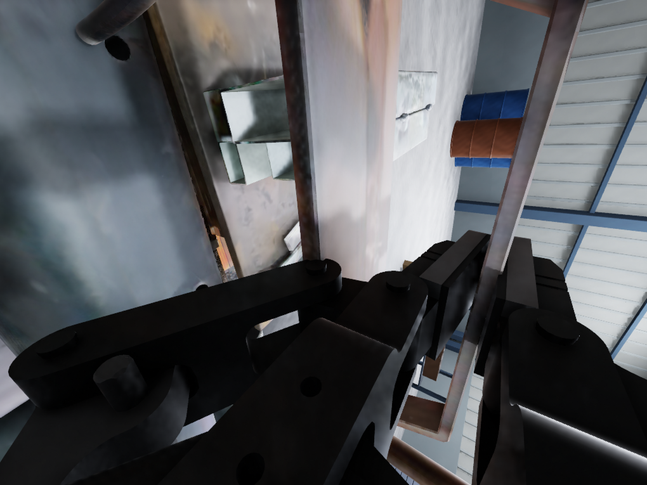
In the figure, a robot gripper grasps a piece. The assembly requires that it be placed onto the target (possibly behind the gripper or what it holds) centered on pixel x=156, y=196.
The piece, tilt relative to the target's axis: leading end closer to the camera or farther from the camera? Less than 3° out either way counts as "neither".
neither

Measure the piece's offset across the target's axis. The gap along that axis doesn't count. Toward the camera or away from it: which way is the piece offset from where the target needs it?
Toward

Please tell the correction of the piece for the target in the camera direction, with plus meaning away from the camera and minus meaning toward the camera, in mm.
+14.3 mm

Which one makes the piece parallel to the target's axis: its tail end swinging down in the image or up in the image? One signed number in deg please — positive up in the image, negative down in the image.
0.9

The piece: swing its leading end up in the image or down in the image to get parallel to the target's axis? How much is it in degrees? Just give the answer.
Down, 0.9°
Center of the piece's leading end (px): (141, 198)
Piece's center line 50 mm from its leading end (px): (177, 207)
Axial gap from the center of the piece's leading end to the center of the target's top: 10.4 mm
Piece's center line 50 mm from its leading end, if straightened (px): (178, 205)
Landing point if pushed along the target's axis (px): (135, 196)
